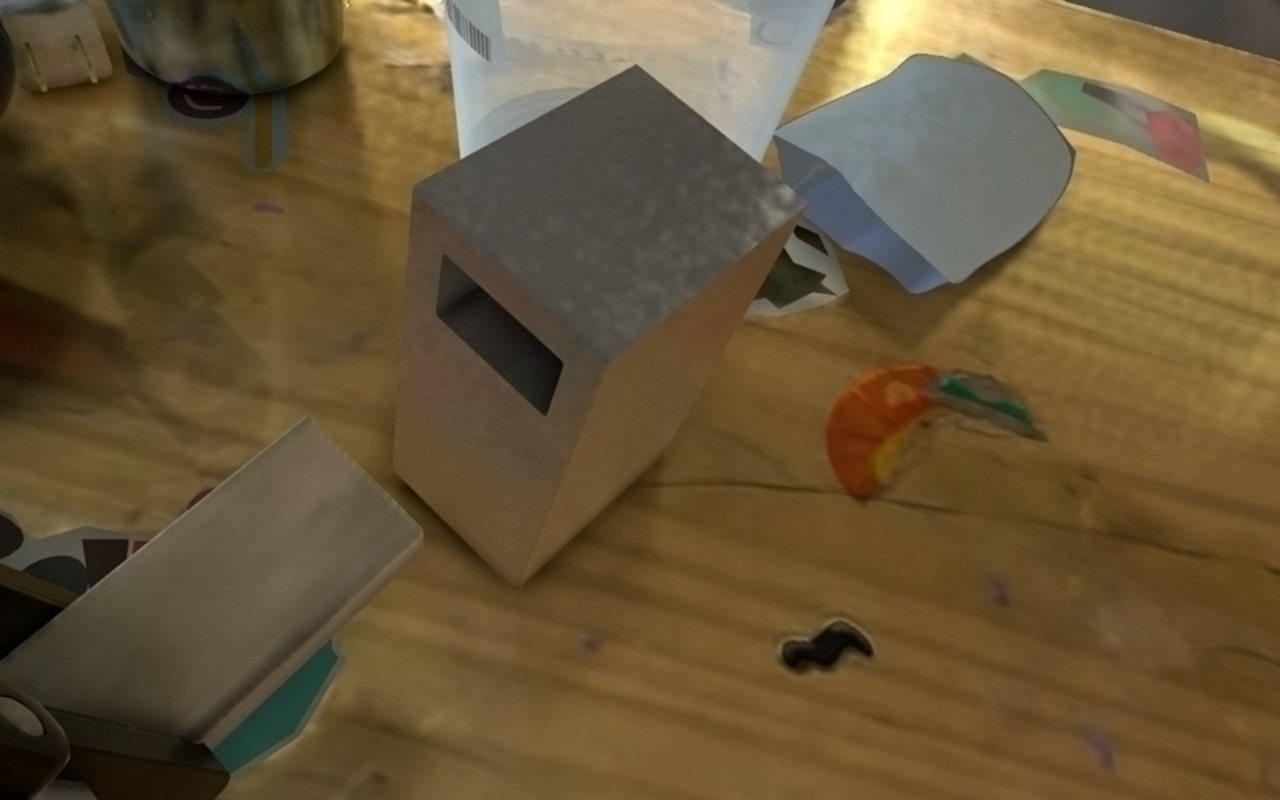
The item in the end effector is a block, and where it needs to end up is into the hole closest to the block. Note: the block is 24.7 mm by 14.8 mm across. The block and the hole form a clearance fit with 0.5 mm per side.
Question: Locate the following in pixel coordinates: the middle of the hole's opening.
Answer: (495, 337)
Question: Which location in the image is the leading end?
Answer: (368, 484)
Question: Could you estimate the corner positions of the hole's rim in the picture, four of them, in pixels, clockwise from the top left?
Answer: (442, 252), (564, 363), (545, 417), (435, 314)
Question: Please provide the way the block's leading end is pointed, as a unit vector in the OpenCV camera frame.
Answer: [0.65, -0.64, 0.41]
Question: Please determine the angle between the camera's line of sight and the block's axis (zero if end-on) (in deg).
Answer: 81.3
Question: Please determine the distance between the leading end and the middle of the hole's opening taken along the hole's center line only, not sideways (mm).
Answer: 26
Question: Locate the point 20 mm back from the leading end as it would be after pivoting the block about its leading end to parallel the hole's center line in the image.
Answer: (254, 569)
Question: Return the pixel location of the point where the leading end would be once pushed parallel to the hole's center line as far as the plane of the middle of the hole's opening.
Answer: (490, 393)
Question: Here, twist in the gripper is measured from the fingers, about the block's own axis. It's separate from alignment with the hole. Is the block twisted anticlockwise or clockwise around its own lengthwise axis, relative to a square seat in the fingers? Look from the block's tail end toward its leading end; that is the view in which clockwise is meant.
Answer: clockwise
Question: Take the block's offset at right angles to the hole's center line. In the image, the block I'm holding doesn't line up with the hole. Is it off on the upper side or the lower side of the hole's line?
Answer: lower
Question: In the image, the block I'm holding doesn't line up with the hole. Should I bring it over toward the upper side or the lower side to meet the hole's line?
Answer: upper
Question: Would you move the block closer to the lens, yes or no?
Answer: Yes
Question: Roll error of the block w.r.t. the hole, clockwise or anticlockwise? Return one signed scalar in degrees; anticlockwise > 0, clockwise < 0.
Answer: -5.7
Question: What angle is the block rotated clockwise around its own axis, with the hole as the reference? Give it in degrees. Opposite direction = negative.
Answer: +5.7
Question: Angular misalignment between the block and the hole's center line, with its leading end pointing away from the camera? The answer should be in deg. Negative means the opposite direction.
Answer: -8.2
